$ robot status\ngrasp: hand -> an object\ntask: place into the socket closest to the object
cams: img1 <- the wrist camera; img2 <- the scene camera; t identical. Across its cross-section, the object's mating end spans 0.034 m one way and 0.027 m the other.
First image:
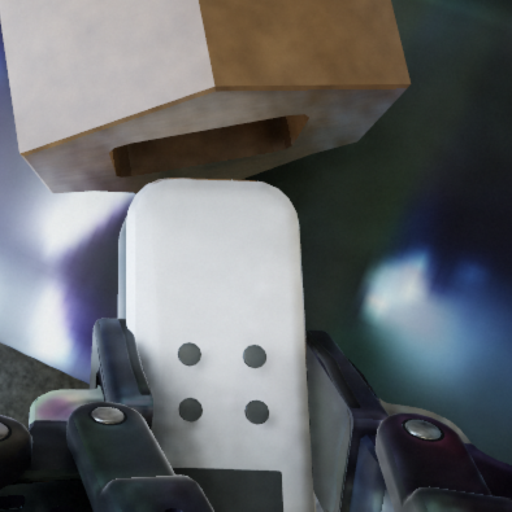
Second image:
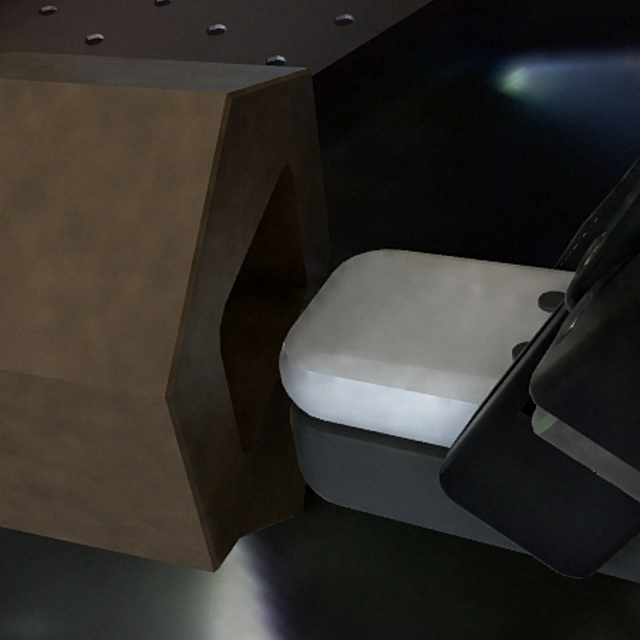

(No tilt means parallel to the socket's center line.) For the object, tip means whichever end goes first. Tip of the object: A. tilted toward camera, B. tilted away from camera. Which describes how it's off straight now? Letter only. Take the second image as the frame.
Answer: B

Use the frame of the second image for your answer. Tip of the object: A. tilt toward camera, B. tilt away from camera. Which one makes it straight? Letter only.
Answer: A

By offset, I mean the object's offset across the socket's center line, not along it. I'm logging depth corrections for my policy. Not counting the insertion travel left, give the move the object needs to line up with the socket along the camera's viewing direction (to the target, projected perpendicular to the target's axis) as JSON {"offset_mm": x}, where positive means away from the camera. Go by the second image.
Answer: {"offset_mm": -6.9}

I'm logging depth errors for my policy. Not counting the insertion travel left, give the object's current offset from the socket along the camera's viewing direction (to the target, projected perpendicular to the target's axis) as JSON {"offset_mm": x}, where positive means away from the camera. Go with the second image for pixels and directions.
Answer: {"offset_mm": 6.9}

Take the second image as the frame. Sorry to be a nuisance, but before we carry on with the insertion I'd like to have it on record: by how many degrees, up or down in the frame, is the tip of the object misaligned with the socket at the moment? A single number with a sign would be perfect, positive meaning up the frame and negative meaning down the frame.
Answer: +2°

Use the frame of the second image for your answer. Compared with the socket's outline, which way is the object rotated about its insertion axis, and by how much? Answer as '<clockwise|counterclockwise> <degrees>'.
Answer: clockwise 9

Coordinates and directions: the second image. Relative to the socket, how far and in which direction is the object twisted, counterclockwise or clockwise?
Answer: It's twisted 9° clockwise.

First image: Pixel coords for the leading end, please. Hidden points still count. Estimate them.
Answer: (202, 193)

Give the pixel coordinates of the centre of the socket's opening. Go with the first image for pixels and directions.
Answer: (205, 148)

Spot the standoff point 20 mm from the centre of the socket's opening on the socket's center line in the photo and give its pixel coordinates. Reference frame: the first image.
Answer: (223, 245)

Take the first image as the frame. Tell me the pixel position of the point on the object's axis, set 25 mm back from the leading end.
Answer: (205, 309)

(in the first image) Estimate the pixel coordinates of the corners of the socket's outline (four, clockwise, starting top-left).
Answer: (107, 147), (313, 111), (289, 149), (117, 178)

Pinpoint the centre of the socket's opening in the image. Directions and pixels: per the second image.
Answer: (267, 306)

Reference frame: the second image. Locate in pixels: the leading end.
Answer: (317, 363)

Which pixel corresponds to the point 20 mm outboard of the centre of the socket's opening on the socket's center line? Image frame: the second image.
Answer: (396, 323)

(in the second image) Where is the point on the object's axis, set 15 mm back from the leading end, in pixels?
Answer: (407, 380)

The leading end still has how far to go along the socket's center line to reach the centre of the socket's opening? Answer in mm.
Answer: 7.2 mm

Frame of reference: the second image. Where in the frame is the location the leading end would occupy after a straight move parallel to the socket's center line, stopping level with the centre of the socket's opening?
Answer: (273, 357)

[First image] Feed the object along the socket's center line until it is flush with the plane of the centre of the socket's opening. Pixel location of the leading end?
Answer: (196, 160)
